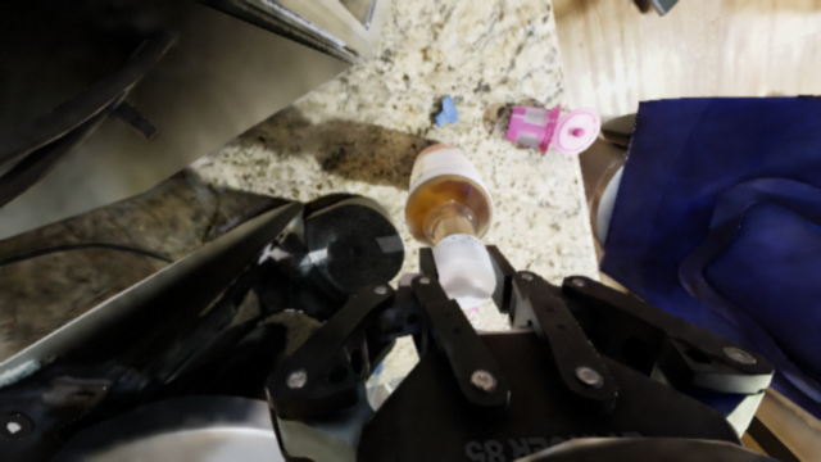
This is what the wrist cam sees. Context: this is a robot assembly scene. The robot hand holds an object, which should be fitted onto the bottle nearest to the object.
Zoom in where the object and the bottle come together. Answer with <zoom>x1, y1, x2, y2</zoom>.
<zoom>380, 180, 510, 310</zoom>
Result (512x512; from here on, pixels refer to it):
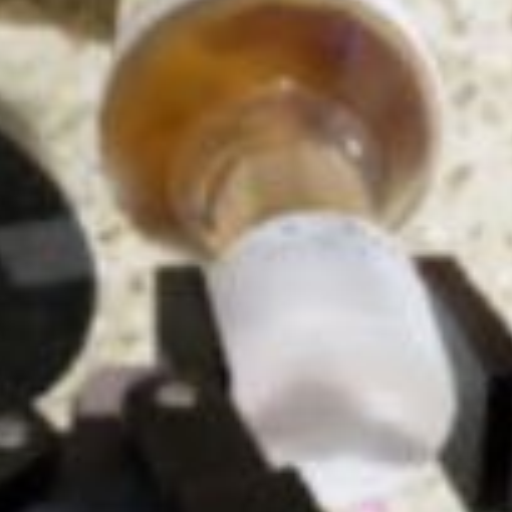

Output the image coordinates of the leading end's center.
(311, 304)

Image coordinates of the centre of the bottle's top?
(304, 277)

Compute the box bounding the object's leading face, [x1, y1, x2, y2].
[204, 210, 420, 390]

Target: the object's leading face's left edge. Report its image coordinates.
(204, 323)

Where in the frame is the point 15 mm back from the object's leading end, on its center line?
(323, 370)

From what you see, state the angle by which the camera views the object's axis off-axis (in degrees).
35 degrees

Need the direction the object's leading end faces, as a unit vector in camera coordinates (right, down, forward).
[0.03, -0.49, 0.87]

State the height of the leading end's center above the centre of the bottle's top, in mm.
7 mm

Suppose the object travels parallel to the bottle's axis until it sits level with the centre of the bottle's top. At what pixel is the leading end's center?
(306, 279)

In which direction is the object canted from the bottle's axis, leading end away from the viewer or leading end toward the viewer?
Toward
